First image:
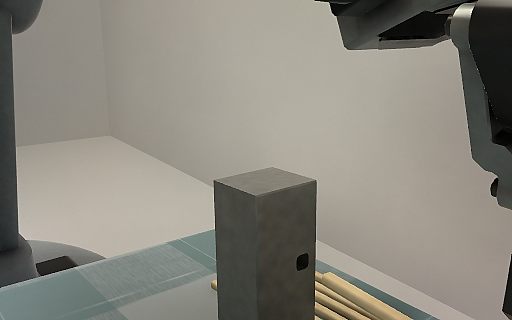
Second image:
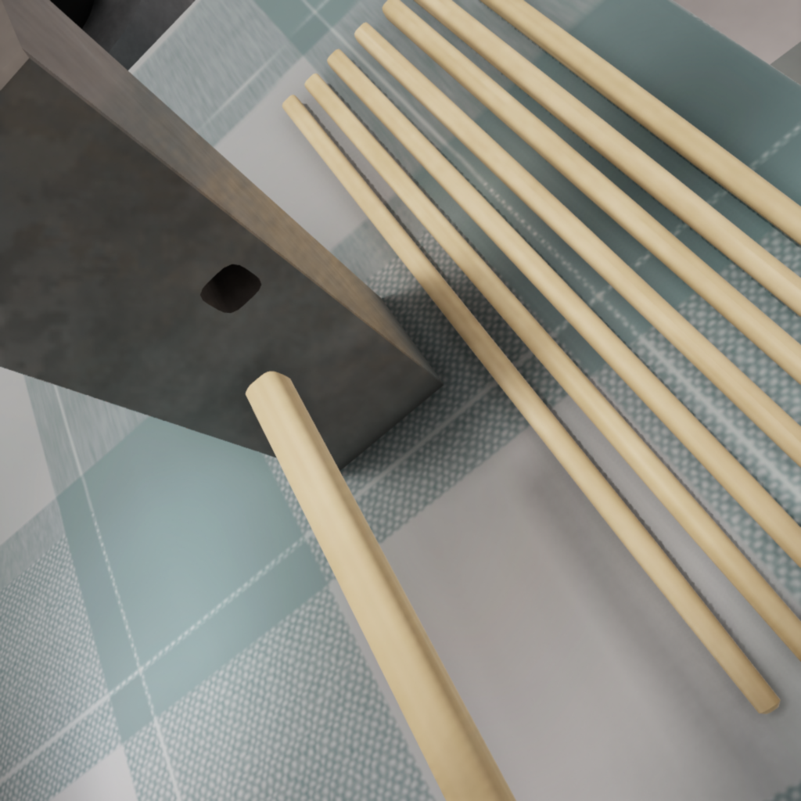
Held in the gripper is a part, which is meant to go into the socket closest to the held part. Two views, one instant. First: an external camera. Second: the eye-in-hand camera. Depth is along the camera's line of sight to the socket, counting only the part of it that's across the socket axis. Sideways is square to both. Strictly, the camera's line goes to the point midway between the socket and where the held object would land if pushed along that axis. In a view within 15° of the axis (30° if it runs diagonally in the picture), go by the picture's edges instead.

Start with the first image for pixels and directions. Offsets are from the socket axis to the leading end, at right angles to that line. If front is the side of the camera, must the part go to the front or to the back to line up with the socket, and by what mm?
To the back, 2 mm.
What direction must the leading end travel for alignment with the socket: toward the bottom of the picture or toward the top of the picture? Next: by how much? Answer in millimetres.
Up, 2 mm
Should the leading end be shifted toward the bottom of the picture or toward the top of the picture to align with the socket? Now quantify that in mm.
Up, 2 mm
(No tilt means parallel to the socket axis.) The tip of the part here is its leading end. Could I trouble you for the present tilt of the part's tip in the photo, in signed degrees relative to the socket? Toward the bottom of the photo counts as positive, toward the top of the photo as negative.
-4°
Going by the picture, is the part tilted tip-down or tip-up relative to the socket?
tip-up
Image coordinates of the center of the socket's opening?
[302, 261]
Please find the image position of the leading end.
[325, 278]
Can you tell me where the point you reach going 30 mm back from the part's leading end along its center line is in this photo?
[377, 308]
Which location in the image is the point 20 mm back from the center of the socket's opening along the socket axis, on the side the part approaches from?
[333, 276]
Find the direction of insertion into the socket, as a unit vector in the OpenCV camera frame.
[-0.62, -0.18, 0.76]
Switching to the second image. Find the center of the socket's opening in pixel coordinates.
[231, 289]
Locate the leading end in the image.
[267, 384]
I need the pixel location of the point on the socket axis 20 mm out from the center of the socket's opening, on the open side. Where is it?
[283, 383]
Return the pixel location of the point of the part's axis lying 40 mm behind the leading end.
[406, 655]
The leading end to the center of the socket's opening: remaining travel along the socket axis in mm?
18 mm
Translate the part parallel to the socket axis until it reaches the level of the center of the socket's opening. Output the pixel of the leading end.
[223, 302]
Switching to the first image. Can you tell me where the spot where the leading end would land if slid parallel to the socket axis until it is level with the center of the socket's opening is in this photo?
[298, 264]
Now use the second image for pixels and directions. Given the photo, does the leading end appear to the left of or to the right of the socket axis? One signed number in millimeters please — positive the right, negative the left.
-2
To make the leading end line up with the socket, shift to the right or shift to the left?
Right
